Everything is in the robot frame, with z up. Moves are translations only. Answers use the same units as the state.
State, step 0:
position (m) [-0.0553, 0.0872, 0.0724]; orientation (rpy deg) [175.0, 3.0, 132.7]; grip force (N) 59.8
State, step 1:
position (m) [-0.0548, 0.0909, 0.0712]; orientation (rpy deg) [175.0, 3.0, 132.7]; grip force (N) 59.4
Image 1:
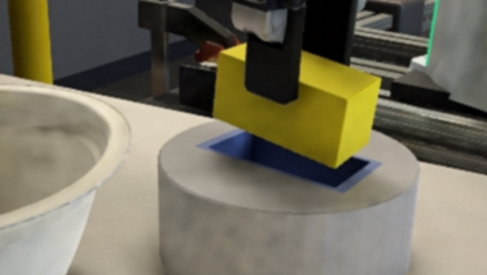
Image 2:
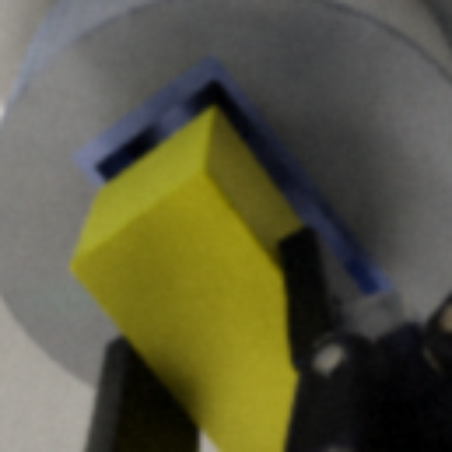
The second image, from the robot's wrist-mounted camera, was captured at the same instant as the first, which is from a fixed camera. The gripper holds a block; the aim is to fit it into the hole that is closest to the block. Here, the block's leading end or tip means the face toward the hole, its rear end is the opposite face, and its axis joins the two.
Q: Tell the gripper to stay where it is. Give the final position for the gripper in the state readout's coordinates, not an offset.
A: [-0.0548, 0.0909, 0.0712]
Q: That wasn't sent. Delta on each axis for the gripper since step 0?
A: [0.0005, 0.0037, -0.0012]
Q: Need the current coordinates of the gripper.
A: [-0.0548, 0.0909, 0.0712]
